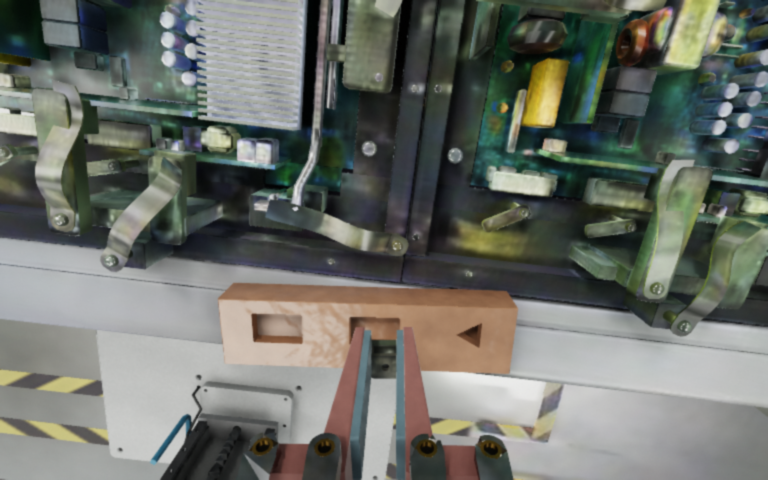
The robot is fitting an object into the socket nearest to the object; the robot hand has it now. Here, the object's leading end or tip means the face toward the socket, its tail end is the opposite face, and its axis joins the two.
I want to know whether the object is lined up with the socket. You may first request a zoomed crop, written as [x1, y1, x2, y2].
[310, 250, 430, 370]
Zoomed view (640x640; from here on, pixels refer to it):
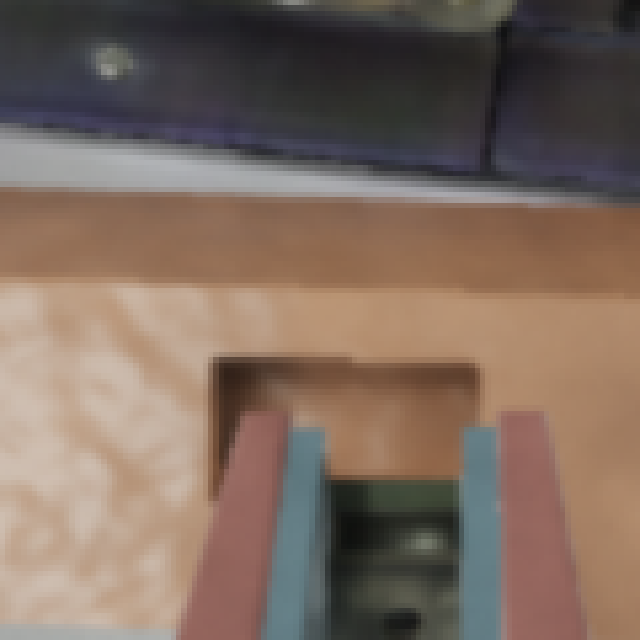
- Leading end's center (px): (377, 541)
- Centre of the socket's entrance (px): (343, 438)
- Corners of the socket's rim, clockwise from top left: (209, 355), (481, 364), (475, 518), (209, 509)
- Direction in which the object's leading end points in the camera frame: [0.03, -0.28, 0.96]
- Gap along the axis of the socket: 31.4 mm
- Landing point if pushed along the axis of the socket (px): (386, 376)
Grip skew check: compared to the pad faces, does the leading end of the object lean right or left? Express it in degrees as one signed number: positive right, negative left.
0
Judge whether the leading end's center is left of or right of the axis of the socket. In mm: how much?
Right, 4.1 mm
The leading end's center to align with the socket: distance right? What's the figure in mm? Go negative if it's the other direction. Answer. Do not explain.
-4.1
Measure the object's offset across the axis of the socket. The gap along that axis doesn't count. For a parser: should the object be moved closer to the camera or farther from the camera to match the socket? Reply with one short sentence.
It should be moved farther from the camera.
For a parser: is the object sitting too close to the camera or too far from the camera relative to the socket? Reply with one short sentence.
It is too close to the camera.
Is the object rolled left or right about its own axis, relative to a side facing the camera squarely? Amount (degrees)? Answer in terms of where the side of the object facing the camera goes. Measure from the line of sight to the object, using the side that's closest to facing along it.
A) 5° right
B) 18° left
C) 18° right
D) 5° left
D
